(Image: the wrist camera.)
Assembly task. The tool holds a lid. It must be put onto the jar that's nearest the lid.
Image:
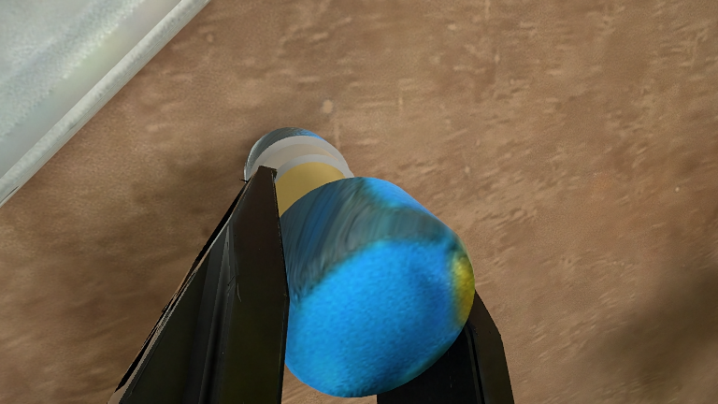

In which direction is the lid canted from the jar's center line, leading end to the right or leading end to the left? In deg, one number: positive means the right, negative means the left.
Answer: -4

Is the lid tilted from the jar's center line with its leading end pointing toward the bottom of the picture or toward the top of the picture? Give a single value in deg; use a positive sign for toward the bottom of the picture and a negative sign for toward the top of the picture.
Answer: -7

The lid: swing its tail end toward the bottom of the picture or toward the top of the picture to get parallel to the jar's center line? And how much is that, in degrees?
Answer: 7° up

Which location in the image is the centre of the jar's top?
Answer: (312, 204)

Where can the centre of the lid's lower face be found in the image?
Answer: (347, 257)

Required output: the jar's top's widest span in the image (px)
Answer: 102

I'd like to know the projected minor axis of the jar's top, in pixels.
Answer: 94

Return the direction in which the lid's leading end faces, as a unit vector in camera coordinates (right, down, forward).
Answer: [-0.37, -0.40, 0.84]

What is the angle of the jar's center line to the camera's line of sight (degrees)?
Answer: 21

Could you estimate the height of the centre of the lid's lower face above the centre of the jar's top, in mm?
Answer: 34.5

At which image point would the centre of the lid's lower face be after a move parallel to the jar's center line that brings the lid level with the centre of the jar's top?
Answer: (311, 203)

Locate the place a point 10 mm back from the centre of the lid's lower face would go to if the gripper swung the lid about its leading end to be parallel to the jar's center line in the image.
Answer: (363, 281)
